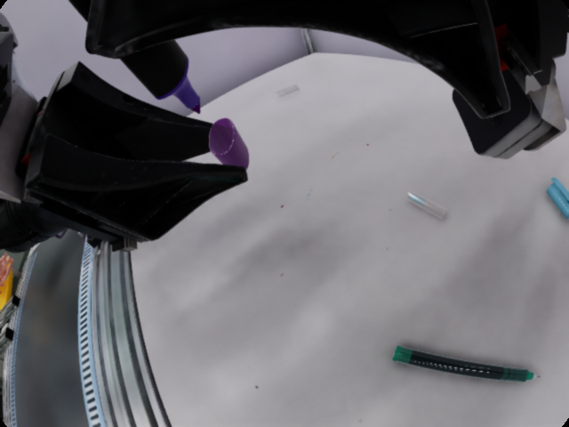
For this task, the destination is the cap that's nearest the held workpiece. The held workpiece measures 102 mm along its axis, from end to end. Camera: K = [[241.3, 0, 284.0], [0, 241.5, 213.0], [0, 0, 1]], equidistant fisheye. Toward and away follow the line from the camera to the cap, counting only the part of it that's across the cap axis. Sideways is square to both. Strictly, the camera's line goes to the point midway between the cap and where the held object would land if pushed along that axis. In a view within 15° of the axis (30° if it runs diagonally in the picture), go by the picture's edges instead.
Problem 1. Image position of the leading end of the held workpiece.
(199, 110)
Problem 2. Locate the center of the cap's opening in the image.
(221, 135)
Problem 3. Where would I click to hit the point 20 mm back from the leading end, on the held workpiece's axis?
(178, 84)
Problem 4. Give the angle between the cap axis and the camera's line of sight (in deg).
42
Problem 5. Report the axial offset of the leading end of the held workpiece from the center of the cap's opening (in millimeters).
28.2
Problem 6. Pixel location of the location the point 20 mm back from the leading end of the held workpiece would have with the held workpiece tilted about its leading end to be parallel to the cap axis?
(180, 83)
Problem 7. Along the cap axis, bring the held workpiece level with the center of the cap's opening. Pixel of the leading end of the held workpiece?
(221, 139)
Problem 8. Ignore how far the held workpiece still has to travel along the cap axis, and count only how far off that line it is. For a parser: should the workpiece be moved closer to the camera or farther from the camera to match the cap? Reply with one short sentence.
It should be moved farther from the camera.
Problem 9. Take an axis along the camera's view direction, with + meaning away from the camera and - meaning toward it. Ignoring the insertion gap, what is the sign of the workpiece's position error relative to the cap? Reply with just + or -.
-
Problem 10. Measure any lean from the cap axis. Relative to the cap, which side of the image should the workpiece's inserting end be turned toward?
Left
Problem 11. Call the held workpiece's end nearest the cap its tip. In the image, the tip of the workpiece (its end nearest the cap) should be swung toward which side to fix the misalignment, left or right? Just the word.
left
